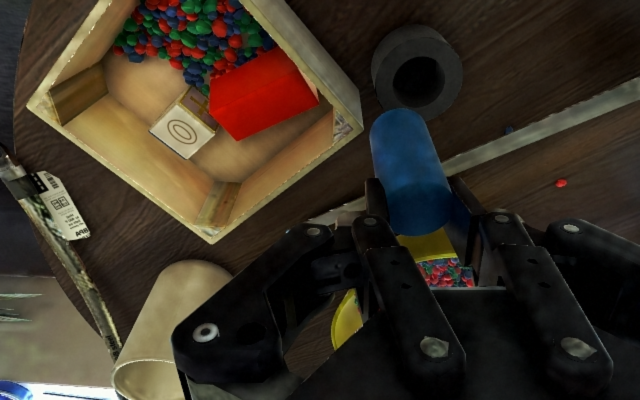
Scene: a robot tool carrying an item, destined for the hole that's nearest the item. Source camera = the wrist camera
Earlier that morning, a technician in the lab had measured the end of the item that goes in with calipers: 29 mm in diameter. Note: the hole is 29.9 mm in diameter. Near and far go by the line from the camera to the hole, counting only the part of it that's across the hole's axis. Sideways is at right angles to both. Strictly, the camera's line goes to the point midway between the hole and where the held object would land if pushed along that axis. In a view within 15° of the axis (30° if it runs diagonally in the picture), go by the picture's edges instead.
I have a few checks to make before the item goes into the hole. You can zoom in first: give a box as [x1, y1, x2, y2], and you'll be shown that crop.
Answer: [270, 0, 510, 240]
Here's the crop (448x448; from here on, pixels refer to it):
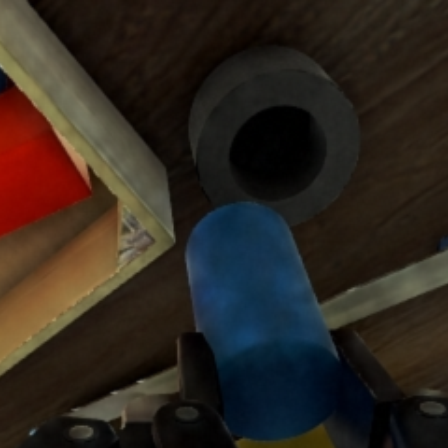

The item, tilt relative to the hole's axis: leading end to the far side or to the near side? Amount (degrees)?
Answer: 4° to the near side

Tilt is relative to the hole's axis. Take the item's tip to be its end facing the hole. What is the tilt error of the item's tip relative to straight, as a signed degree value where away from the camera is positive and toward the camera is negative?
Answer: -4°

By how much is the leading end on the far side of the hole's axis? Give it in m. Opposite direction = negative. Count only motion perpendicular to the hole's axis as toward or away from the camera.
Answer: 0.004

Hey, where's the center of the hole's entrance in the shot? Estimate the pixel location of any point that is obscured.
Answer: [277, 155]

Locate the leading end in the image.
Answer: [238, 249]

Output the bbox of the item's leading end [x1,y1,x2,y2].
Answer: [185, 200, 291, 294]

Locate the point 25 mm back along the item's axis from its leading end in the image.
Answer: [251, 301]

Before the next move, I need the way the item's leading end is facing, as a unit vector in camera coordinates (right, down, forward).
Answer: [0.02, -0.64, 0.77]

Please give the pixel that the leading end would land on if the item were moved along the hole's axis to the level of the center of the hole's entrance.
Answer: [221, 192]

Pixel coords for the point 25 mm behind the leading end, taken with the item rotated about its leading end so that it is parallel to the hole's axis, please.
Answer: [251, 294]

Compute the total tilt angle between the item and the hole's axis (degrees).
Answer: 4
